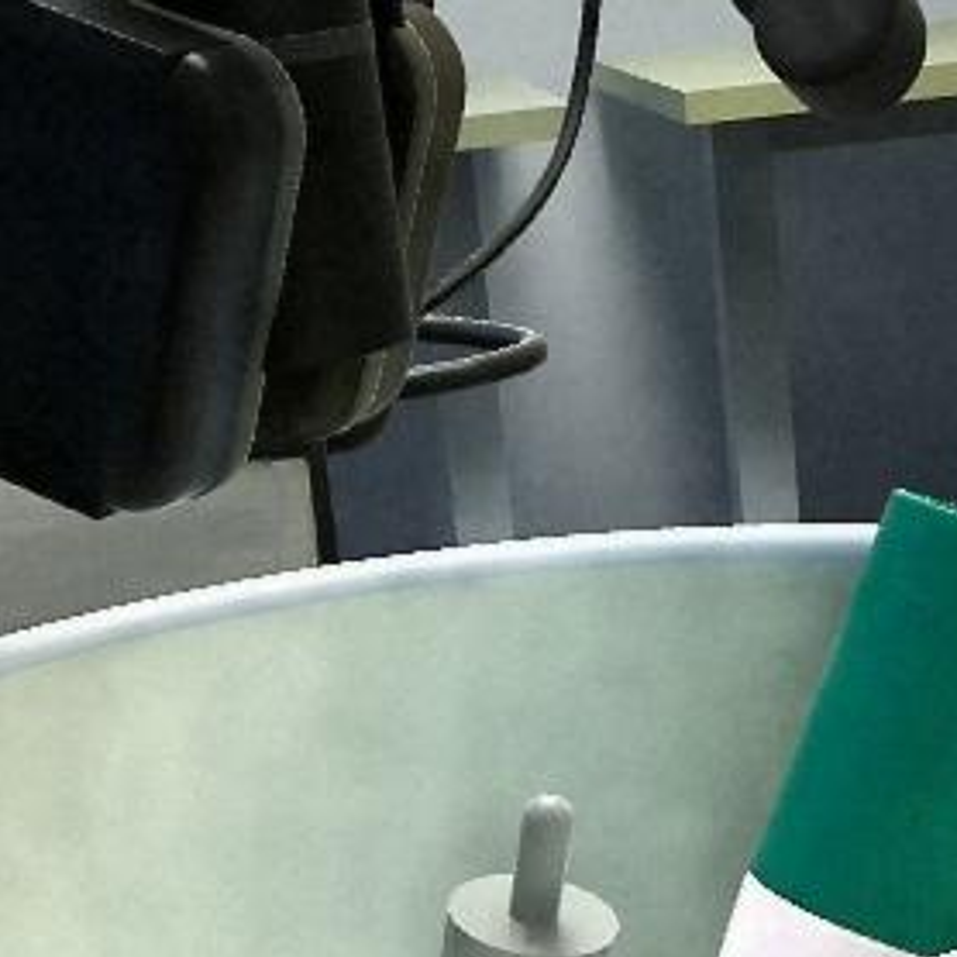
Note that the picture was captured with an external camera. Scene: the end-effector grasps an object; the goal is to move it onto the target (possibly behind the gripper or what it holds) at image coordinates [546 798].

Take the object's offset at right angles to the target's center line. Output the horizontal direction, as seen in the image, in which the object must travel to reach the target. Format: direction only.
right
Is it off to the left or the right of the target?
left
